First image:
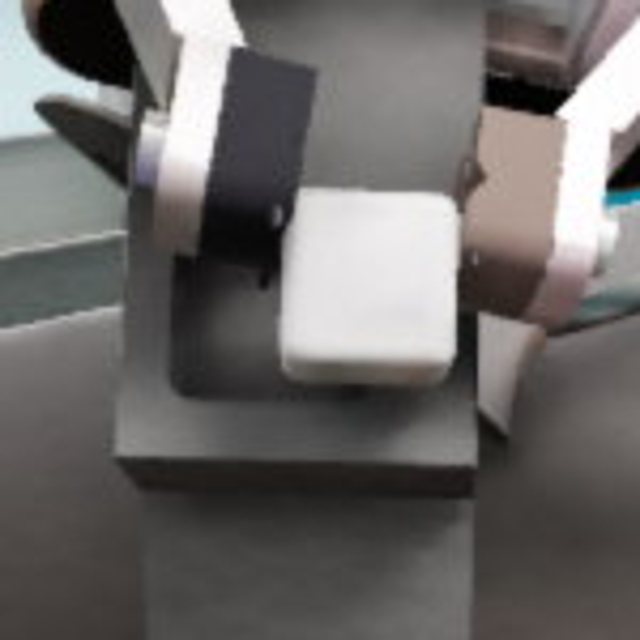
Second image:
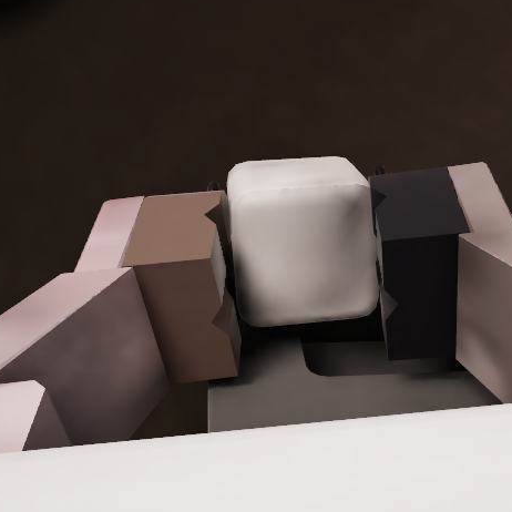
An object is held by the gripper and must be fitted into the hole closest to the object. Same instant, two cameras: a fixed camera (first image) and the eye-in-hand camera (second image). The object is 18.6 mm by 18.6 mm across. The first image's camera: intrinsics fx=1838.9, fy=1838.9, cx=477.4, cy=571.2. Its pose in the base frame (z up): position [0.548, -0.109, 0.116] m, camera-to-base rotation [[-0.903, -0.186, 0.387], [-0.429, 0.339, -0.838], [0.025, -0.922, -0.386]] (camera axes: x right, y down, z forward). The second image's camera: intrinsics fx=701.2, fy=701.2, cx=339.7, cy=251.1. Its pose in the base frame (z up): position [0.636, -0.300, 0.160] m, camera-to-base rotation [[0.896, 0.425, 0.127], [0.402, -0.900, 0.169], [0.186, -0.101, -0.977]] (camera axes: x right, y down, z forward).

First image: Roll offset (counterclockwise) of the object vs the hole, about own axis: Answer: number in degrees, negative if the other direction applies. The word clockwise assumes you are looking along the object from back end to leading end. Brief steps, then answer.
Across its leading end, its midline runs from (287, 303) to (443, 309)
Matched to the hole, that would run from (287, 303) to (443, 309)
So it's rolled about 0°
So: 0
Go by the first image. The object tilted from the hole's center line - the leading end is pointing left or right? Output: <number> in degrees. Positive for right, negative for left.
-3
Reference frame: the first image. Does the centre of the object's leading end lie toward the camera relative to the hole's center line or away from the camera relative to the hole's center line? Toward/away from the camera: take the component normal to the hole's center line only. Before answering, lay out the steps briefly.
The first image: leading end at (365, 306), hole at (272, 302)
The second image: leading end at (302, 299), hole at (378, 325)
Let g be the gap along the axis, d the offset away from the first image's camera, and s the offset to the right in the first image
s ≈ 10.4 mm
In the first image it looks -3.5 mm out along the axis: 0.31 g + 0.95 d - 0.07 s = -3.5
In the second image it looks 2.3 mm out along the axis: 0.86 g - 0.44 d - 0.27 s = 2.3
Solving: g = 3.8 mm, d = -4.2 mm
So: toward
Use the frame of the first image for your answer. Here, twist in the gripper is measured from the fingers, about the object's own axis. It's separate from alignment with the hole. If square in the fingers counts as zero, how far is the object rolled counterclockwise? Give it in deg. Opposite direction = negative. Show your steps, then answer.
Across its leading end, its midline runs from (287, 303) to (443, 309)
Square in the fingers, that would run from (288, 292) to (441, 320)
So it's rolled about 8° counterclockwise
So: 8
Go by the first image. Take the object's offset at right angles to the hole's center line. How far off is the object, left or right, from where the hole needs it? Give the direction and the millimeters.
10.4 mm right
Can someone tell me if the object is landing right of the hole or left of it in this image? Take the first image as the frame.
It's landing right of it.
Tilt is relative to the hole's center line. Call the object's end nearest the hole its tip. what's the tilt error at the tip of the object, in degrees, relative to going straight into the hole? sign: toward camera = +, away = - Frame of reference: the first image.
-8°
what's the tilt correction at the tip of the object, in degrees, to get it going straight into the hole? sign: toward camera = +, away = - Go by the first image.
+8°
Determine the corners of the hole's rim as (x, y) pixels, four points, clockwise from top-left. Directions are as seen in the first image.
(175, 203), (376, 208), (370, 403), (166, 398)
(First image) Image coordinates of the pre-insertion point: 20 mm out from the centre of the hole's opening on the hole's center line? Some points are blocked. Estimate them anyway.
(254, 246)
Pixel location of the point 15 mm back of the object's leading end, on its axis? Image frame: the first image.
(369, 281)
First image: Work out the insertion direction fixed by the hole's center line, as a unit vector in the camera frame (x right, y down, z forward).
[-0.01, 0.16, 0.99]
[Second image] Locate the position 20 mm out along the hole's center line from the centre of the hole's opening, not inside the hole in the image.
(394, 196)
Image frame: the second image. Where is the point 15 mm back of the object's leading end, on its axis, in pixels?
(298, 196)
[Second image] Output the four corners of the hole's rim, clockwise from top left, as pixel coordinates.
(288, 287), (433, 285), (485, 370), (308, 377)
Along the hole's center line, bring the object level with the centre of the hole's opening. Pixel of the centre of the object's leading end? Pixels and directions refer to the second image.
(301, 322)
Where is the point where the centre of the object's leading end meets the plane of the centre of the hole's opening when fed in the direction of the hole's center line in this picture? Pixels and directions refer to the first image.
(367, 316)
